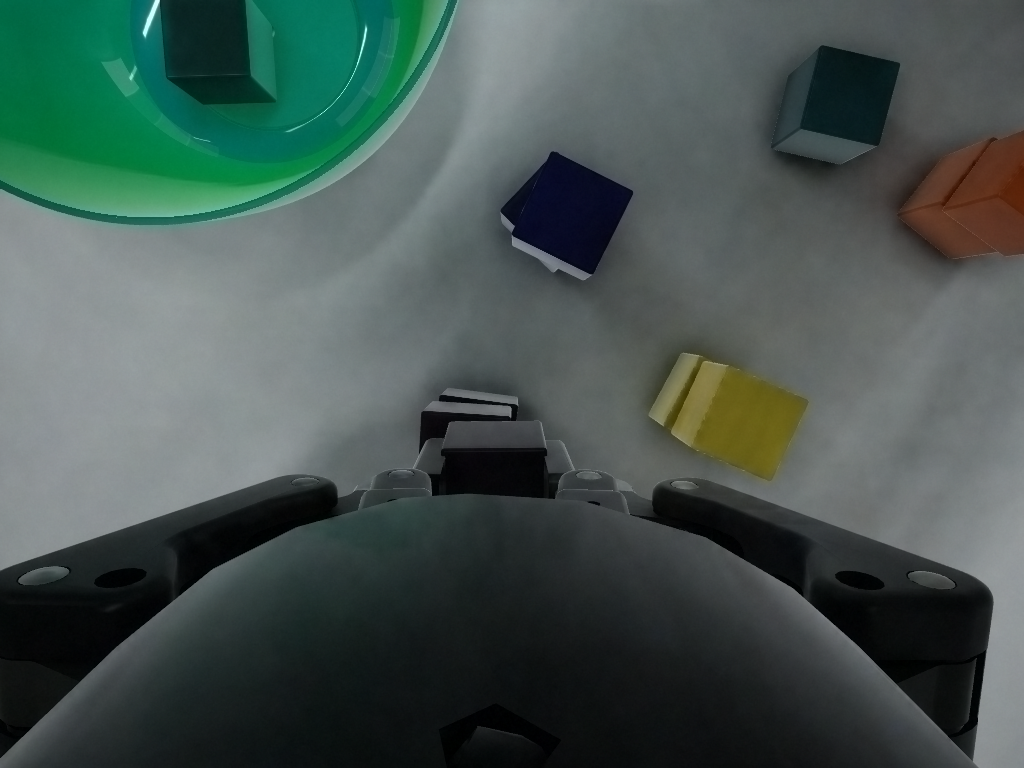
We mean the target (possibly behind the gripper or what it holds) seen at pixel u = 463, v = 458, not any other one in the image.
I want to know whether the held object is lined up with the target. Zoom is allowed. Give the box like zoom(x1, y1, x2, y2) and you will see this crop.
zoom(360, 340, 650, 630)
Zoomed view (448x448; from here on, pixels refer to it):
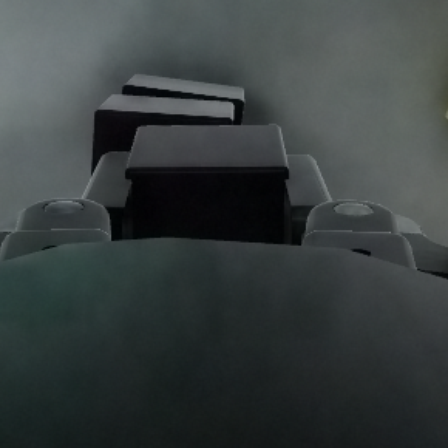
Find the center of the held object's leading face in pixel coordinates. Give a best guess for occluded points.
(209, 192)
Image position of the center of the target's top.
(159, 182)
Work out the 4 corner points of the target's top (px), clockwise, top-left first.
(93, 108), (234, 117), (225, 255), (85, 246)
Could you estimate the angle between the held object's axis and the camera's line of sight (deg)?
19.1
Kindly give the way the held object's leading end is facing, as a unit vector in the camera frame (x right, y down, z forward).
[-0.02, -0.21, 0.98]
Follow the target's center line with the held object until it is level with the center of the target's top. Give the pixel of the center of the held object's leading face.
(209, 188)
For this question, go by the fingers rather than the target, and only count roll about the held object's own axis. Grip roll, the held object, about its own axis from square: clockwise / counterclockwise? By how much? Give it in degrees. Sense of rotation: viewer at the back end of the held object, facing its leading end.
1.1 deg counterclockwise
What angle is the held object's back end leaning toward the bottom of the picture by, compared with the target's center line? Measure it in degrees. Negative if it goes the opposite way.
+7.3
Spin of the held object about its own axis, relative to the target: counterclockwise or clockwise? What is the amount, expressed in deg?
3.8 deg counterclockwise
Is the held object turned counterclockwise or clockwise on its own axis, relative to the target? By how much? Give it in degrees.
3.8 deg counterclockwise
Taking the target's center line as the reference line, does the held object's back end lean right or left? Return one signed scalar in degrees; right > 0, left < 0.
+1.2
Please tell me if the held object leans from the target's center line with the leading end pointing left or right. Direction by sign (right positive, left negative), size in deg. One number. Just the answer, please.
-1.2
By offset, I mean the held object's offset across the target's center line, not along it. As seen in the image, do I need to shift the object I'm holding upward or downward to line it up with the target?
upward
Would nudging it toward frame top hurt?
No
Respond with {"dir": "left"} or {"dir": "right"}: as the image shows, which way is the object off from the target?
{"dir": "right"}
